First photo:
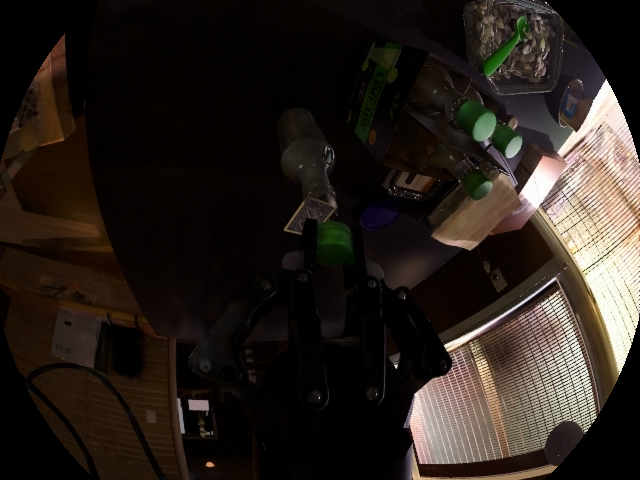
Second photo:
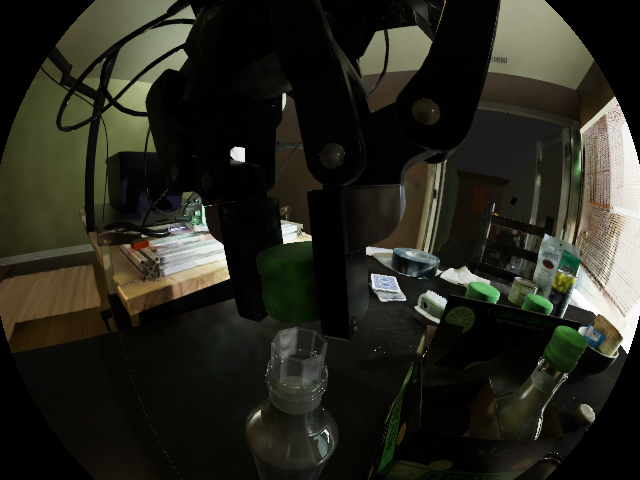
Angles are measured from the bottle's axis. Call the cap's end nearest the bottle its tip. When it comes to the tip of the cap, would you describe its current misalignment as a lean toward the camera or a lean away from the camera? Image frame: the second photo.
Toward
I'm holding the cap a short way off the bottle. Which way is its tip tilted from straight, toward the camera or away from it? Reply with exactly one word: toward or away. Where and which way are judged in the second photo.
toward
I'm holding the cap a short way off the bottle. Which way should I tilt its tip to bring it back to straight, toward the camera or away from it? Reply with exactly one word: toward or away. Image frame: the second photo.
away
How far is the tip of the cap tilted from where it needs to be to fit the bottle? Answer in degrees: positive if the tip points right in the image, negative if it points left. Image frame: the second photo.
+11.5°
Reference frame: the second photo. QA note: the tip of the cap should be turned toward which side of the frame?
Left
